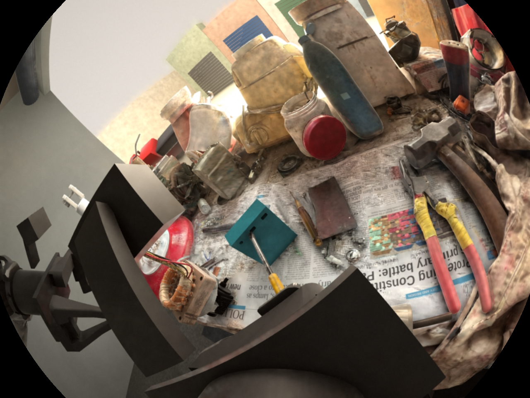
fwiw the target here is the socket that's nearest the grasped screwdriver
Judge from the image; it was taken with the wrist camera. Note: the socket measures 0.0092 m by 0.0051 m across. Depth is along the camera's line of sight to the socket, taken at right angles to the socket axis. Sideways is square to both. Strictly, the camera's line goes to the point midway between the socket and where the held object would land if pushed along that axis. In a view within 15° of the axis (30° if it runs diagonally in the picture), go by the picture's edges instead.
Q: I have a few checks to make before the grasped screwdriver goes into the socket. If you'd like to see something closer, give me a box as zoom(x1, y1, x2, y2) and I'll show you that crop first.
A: zoom(210, 200, 310, 300)
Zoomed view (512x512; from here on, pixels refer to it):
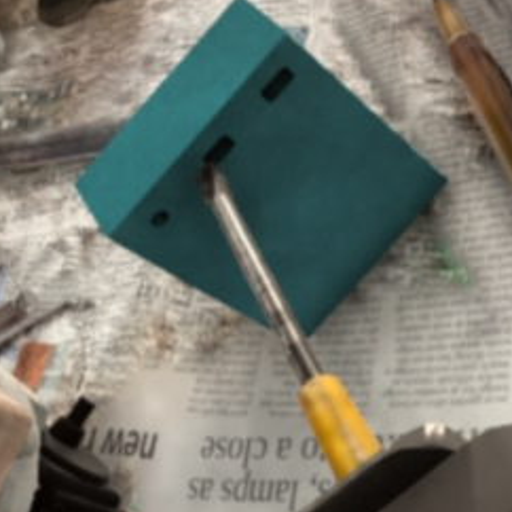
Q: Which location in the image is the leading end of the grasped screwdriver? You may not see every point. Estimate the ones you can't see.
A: (204, 167)
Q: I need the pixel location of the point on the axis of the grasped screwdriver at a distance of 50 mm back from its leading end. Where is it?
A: (283, 307)
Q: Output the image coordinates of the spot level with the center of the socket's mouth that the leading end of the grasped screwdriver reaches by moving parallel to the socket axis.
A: (200, 163)
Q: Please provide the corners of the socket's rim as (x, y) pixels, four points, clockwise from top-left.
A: (224, 133), (237, 143), (212, 171), (198, 162)
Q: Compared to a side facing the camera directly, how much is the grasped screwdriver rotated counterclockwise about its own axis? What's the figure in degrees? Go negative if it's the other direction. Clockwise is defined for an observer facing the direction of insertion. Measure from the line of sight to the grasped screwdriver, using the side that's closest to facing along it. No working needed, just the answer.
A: +12
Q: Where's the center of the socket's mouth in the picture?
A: (218, 152)
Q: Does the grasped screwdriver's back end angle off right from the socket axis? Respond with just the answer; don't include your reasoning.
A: no
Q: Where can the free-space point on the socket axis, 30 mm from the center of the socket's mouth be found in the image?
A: (278, 219)
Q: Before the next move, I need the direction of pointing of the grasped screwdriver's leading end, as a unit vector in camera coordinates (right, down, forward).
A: [-0.37, -0.43, 0.82]
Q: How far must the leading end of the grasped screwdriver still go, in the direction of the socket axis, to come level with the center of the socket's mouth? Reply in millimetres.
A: 2 mm
